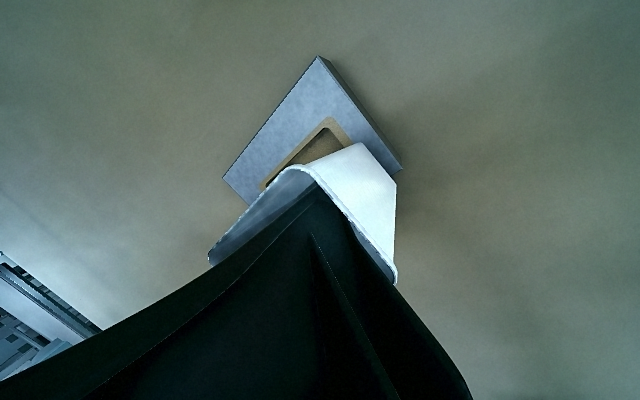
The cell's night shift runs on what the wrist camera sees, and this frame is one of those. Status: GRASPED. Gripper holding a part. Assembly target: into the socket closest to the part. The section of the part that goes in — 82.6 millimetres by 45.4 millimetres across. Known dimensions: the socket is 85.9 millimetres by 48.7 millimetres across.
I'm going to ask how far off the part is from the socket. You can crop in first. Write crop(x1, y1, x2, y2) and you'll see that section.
crop(220, 40, 500, 320)
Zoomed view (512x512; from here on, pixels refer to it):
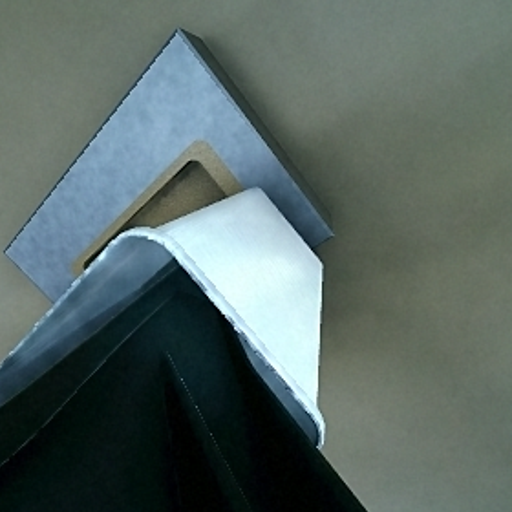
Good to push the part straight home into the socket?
Not yet. Swing the part's tail end 5 degrees to the right and 4 degrees toward the bottom of the picture, pivoting on its leading end. Turn it 3 degrees clockwise, as seen from its tail end. Move the part 28 mm to the left and 7 mm toward the top of the picture. Then slide it straight in.
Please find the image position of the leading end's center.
[219, 280]
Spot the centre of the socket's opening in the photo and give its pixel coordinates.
[163, 257]
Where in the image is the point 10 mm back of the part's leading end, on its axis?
[212, 288]
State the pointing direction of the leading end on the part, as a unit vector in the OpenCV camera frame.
[0.39, -0.39, 0.84]
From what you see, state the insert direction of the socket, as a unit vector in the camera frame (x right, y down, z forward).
[0.30, -0.47, 0.83]
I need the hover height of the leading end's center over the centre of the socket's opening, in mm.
3
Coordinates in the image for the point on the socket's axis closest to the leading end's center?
[161, 259]
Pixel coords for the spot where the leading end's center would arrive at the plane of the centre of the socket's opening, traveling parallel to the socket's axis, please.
[220, 278]
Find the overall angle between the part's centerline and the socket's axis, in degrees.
6
